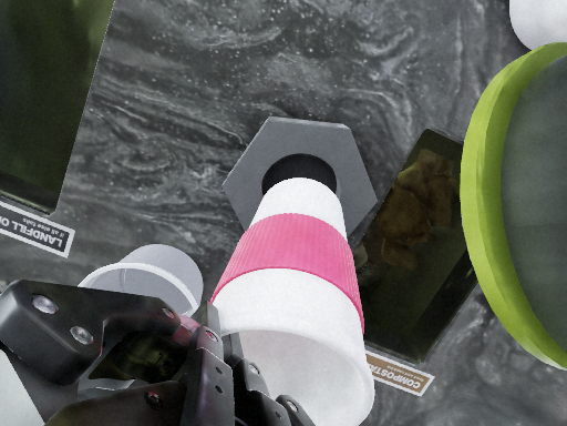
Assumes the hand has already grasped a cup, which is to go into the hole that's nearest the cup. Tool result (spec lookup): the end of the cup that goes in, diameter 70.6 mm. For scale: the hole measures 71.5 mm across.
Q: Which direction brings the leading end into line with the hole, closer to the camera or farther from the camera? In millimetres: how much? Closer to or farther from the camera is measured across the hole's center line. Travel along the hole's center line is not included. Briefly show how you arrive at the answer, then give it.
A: Leading end at (300, 214), hole at (300, 193)
Gap along the axis ≈ 29.1 mm
Pushed straight in, it lands at (299, 203)
Its miss has a component of 9.8 px farther from the camera
Scale that way ≈ 1.08 px/mm
Offset = 9.8 / 1.08 = 9.1 mm
=> Closer, 9.1 mm

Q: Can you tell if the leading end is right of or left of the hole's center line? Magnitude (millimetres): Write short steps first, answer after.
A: Leading end at (300, 214), hole at (300, 193)
Gap along the axis ≈ 29.1 mm
Pushed straight in, it lands at (299, 203)
Its miss has a component of 2.3 px left
Scale that way ≈ 1.12 px/mm
Offset = 2.3 / 1.12 = 2.1 mm
=> Left, 2.1 mm

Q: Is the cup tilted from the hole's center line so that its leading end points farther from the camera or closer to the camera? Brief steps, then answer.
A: Leading end at (300, 214)
50 mm back along its center line: (295, 250)
If it were straight, that would be at (304, 236)
The difference has a component of 13.4 px farther from the camera
At about 1.31 px/mm, that's 13.4 / 1.31 = 10.2 mm
Its back end leans asin(10.2 / 50) = 12° that way, so its leading end points closer to the camera
=> Closer

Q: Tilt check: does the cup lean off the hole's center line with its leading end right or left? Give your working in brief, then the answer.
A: Leading end at (300, 214)
50 mm back along its center line: (295, 250)
If it were straight, that would be at (304, 236)
The difference has a component of 10.4 px left
At about 1.42 px/mm, that's 10.4 / 1.42 = 7.3 mm
Its back end leans asin(7.3 / 50) = 8° that way, so its leading end points right
=> Right

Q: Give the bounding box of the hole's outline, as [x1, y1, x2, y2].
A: [260, 153, 340, 231]

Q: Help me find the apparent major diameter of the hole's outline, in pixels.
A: 81 px

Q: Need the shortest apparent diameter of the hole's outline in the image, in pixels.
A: 77 px

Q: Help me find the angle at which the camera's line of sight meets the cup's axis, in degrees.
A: 32 deg

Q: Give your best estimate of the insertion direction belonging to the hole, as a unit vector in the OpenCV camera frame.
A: [0.00, -0.31, 0.95]

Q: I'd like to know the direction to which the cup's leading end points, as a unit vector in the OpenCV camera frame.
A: [0.11, -0.52, 0.85]

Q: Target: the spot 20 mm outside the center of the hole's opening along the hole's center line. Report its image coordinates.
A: (301, 200)
